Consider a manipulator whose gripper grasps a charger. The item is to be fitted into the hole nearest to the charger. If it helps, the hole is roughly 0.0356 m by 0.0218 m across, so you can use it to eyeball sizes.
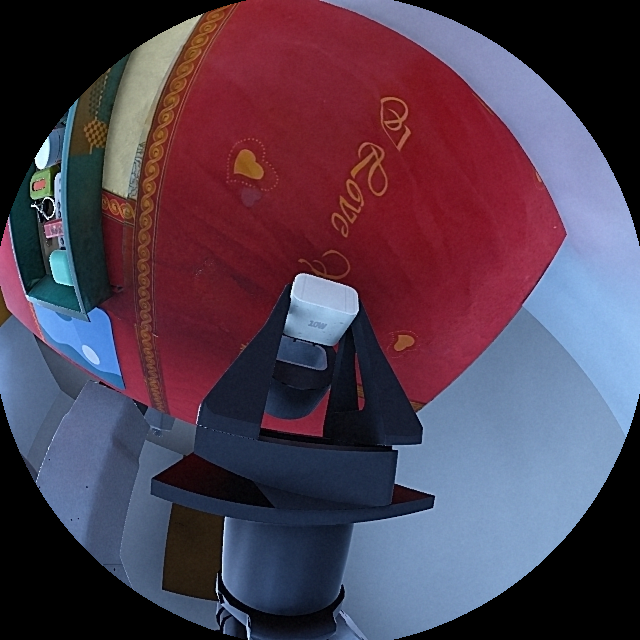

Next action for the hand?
Swing the charger's rear end 17 deg farther from the camera, pivoting on its leading end. Then push it straight in.
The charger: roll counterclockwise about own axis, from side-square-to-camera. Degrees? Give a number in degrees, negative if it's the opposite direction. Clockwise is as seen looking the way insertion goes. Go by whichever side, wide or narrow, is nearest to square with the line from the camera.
14
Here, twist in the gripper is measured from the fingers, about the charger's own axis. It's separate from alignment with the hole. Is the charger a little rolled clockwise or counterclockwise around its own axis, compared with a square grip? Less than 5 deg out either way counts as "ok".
ok
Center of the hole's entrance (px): (298, 351)
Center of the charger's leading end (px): (304, 340)
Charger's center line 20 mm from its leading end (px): (312, 323)
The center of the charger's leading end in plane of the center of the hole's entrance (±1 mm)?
No
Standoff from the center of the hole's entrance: 10.6 mm
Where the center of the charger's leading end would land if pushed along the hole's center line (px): (298, 352)
